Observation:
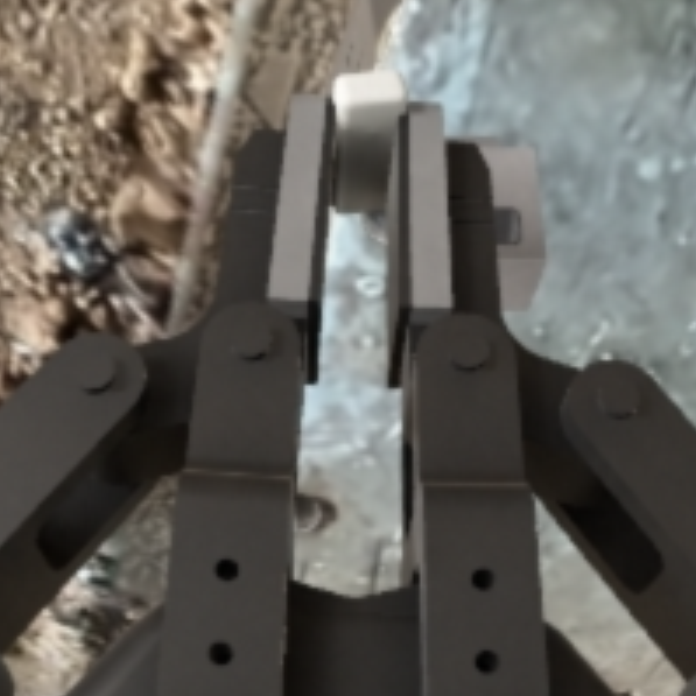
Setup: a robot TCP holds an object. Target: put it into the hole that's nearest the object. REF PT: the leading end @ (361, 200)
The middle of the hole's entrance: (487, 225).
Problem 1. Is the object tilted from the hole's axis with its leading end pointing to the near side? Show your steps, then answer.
Leading end at (361, 200)
20 mm back along its center line: (368, 120)
If it were straight, that would be at (366, 128)
The difference has a component of 9.1 px to the far side
At about 5.63 px/mm, that's 9.1 / 5.63 = 1.6 mm
Its rear end leans asin(1.6 / 20) = 5° that way, so its leading end points to the near side
=> Yes
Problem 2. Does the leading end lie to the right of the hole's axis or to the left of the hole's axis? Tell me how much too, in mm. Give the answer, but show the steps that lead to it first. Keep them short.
Leading end at (361, 200), hole at (487, 225)
Gap along the axis ≈ 11.9 mm
Pushed straight in, it lands at (358, 237)
Its miss has a component of 125.0 px left
Scale that way ≈ 5.89 px/mm
Offset = 125.0 / 5.89 = 21.2 mm
=> Left, 21.2 mm
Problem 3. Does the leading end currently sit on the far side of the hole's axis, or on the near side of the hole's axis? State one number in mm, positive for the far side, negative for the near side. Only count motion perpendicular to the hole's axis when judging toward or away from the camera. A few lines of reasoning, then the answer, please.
Leading end at (361, 200), hole at (487, 225)
Gap along the axis ≈ 11.9 mm
Pushed straight in, it lands at (358, 237)
Its miss has a component of 33.2 px to the near side
Scale that way ≈ 5.07 px/mm
Offset = 33.2 / 5.07 = 6.5 mm
=> -6.5
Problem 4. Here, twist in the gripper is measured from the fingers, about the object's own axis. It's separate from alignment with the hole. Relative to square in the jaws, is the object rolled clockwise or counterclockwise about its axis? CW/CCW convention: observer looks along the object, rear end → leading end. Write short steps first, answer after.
Across its leading end, its midline runs from (330, 205) to (391, 196)
Square in the fingers, that would run from (329, 198) to (392, 202)
So it's rolled about 14° counterclockwise
=> Counterclockwise
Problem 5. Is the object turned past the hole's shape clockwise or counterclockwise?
counterclockwise
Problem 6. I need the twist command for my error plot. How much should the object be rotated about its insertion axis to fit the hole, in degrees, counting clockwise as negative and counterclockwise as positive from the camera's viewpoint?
-12°
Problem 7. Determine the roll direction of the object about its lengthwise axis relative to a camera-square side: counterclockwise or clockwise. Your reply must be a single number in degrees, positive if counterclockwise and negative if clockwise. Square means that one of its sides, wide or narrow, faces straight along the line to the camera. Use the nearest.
17
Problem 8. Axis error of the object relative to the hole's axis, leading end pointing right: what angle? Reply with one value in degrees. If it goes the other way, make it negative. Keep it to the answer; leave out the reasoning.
0
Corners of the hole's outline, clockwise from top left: (454, 208), (516, 208), (520, 243), (456, 242)
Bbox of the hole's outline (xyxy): [454, 208, 520, 243]
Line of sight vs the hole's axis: 31°
